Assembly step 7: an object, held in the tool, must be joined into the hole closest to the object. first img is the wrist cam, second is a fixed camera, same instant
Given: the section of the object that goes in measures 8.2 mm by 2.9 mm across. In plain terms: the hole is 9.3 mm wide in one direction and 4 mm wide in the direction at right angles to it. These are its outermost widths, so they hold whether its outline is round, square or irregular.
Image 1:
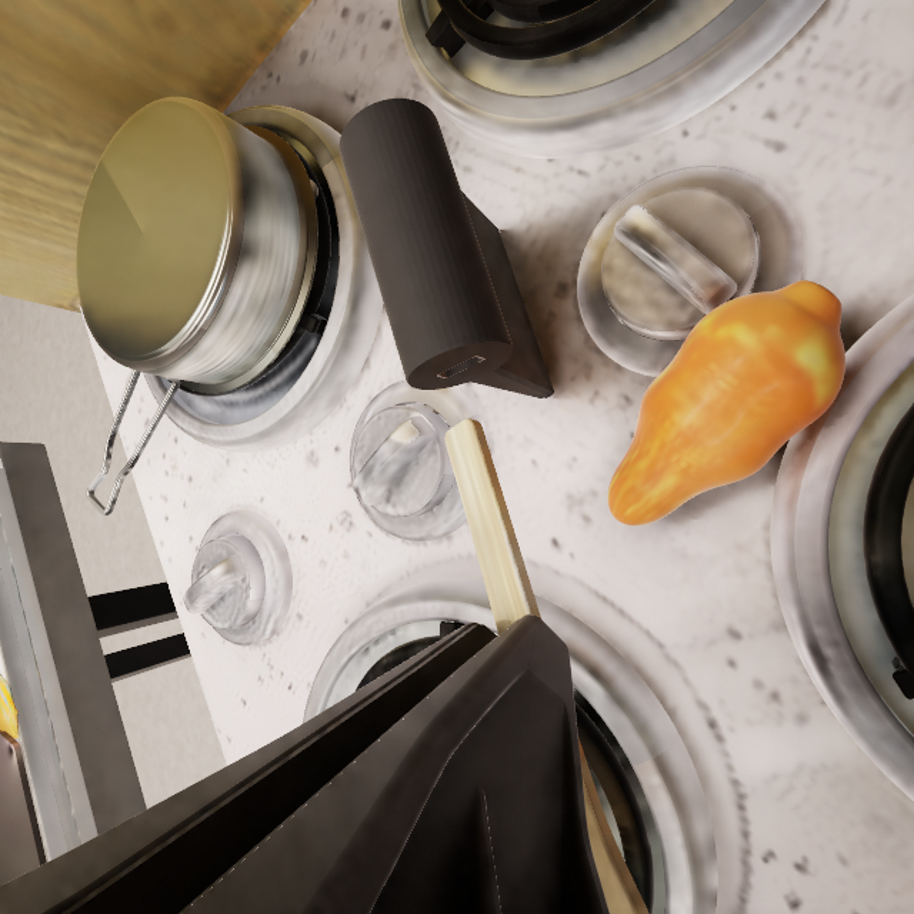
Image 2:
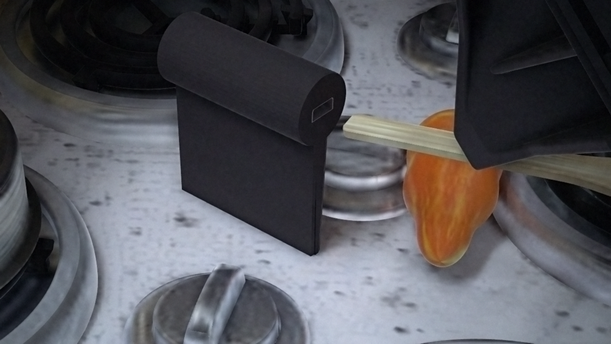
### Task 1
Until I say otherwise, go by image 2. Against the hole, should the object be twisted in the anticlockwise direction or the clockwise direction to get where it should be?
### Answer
clockwise
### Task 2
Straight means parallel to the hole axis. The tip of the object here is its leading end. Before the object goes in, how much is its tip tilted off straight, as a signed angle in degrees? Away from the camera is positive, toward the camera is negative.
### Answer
+3°
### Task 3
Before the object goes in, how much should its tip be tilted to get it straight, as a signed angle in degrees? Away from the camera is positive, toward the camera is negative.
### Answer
-3°
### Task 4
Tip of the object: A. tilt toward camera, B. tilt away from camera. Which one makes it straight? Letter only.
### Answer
A
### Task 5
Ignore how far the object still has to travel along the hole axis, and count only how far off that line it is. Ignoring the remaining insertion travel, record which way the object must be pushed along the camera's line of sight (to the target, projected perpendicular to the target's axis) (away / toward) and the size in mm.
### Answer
Away, 3 mm
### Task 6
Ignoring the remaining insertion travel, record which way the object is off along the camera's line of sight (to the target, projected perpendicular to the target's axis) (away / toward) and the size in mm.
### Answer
Toward, 3 mm
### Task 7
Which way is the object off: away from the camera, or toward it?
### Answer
toward
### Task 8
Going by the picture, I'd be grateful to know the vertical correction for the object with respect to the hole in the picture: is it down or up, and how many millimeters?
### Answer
Up, 1 mm
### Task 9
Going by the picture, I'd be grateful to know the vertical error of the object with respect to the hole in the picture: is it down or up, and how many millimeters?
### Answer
Down, 1 mm
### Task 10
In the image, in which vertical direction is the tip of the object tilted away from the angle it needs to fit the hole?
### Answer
Down
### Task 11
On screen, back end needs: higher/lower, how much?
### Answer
Lower, 11°
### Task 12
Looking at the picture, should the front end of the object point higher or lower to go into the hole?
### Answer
higher
